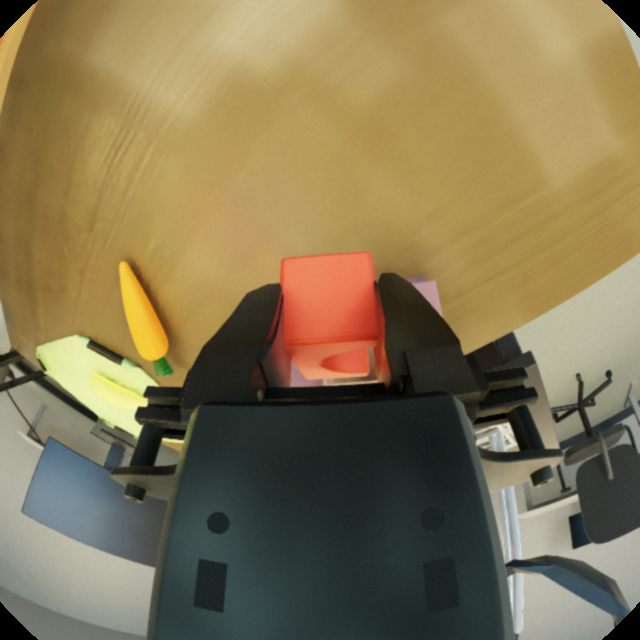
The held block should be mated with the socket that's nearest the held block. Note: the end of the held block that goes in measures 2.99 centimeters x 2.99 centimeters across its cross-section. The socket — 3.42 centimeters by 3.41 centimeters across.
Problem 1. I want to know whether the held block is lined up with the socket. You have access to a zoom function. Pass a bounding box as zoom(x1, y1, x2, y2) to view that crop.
zoom(260, 250, 470, 460)
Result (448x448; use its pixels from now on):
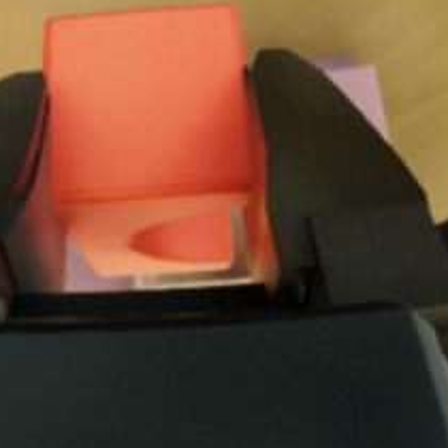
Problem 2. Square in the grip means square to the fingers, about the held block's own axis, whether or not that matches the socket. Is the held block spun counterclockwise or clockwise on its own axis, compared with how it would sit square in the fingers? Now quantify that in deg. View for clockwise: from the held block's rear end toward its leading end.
0°
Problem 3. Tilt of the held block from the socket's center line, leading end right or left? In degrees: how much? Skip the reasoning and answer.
Left, 9°
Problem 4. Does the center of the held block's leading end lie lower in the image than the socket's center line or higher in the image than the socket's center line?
Lower
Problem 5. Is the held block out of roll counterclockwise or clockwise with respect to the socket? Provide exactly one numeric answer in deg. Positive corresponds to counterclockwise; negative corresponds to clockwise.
+1
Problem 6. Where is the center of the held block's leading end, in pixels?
[160, 209]
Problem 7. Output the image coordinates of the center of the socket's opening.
[210, 209]
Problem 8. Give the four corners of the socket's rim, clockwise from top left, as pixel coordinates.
[138, 150], [275, 134], [290, 273], [142, 286]
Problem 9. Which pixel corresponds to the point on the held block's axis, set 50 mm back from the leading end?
[143, 119]
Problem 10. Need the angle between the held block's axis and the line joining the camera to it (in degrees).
16°
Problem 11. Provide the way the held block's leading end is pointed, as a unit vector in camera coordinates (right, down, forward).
[0.10, 0.36, 0.93]
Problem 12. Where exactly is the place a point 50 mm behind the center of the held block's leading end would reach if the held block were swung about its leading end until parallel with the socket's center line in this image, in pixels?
[93, 122]
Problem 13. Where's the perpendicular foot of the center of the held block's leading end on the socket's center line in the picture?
[206, 200]
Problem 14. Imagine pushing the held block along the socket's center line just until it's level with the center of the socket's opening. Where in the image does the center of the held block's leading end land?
[167, 218]
